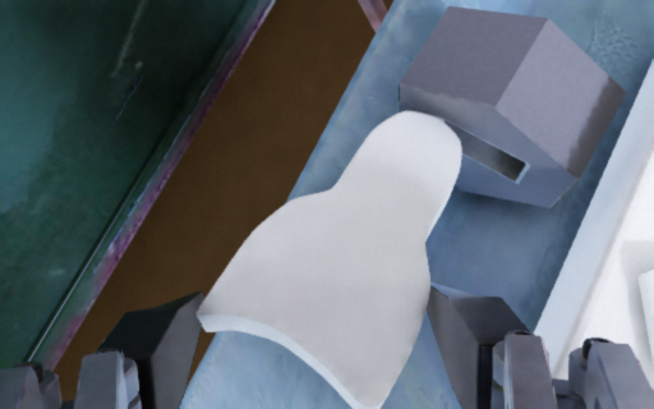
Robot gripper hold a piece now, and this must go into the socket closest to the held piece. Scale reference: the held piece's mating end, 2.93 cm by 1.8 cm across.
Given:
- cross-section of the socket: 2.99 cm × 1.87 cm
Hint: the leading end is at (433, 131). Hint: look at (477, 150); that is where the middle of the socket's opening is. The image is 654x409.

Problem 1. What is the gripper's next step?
Swing the piece's tail end 11° farther from the camera, pivoting on its leading end. Move the piece 15 mm right and 2 mm farther from the camera. Then guide it straight in.

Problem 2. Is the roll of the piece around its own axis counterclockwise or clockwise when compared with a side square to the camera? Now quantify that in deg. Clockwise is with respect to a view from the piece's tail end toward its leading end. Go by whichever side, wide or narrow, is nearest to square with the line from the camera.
9° counterclockwise
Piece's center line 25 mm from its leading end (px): (393, 192)
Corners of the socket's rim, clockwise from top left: (438, 116), (527, 163), (515, 181), (433, 138)
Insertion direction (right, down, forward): [0.53, -0.83, 0.17]
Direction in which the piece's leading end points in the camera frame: [0.53, -0.77, 0.35]
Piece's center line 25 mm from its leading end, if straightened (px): (392, 197)
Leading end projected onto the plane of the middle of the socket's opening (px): (437, 123)
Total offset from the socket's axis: 15 mm
